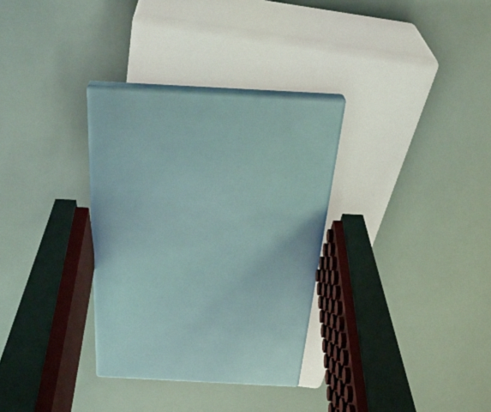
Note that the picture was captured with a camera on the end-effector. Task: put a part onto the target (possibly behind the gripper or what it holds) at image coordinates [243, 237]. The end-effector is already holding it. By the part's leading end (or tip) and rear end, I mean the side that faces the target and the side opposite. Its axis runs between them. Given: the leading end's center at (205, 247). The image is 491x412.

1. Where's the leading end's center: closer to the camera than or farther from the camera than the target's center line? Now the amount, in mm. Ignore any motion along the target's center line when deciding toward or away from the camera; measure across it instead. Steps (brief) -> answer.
Leading end at (205, 247), target at (243, 237)
Gap along the axis ≈ 3.7 mm
Pushed straight on, it lands at (206, 238)
Its miss has a component of 1.5 px farther from the camera
Scale that way ≈ 3.16 px/mm
Offset = 1.5 / 3.16 = 0.5 mm
Answer: 0.5 mm farther
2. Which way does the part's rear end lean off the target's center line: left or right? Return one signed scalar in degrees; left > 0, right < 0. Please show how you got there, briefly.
Leading end at (205, 247)
10 mm back along its center line: (205, 271)
If it were straight, that would be at (205, 273)
The difference has a component of 0.6 px right
At about 4.23 px/mm, that's 0.6 / 4.23 = 0.1 mm
Its rear end leans asin(0.1 / 10) = 1° that way, so its leading end points left
Answer: -1
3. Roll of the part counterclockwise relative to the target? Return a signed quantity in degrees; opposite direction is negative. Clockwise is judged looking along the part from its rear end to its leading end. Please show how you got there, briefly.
Across its leading end, its midline runs from (93, 241) to (317, 253)
Matched to the target, that would run from (94, 232) to (315, 262)
So it's rolled about 6° counterclockwise
Answer: +6
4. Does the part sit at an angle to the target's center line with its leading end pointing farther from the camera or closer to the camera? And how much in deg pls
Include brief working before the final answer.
Leading end at (205, 247)
10 mm back along its center line: (205, 271)
If it were straight, that would be at (205, 273)
The difference has a component of 2.3 px closer to the camera
At about 3.26 px/mm, that's 2.3 / 3.26 = 0.7 mm
Its rear end leans asin(0.7 / 10) = 4° that way, so its leading end points farther from the camera
Answer: 4° farther
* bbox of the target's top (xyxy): [98, 14, 443, 392]
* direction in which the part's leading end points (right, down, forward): [0.02, -0.51, 0.86]
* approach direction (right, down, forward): [0.03, -0.57, 0.82]
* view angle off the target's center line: 37°
